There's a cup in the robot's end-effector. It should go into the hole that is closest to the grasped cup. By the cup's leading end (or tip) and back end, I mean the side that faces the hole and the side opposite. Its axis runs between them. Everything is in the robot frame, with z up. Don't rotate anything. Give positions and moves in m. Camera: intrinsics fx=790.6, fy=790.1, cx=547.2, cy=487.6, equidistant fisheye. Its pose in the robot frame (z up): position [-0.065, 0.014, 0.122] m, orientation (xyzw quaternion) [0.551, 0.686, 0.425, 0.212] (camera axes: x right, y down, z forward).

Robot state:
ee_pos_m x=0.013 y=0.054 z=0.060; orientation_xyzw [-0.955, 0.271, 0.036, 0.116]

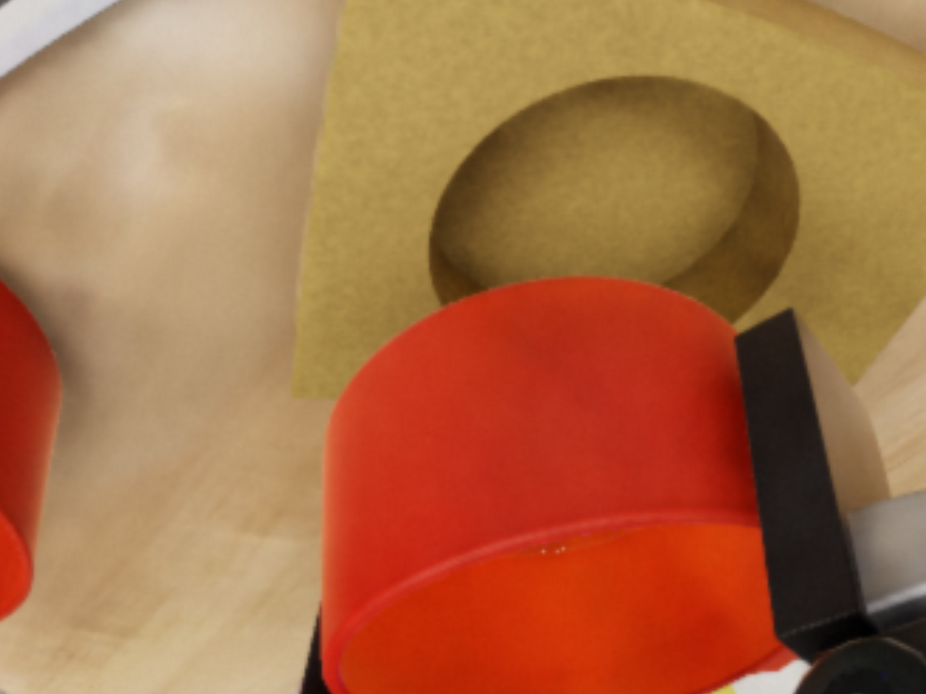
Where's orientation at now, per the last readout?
[-0.955, 0.271, 0.036, 0.116]
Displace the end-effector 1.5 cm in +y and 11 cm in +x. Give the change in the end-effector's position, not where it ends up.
x=0.110 y=0.015 z=0.000
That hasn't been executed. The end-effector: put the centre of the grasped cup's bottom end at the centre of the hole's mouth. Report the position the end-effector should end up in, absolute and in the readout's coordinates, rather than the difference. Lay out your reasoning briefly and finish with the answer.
Now at x=0.013 y=0.054 z=0.060
Move by x=-0.011 y=0.016 z=-0.033
x: 0.013 - 0.011 = 0.002
y: 0.054 + 0.016 = 0.070
z: 0.060 - 0.033 = 0.027
Answer: x=0.002 y=0.070 z=0.027
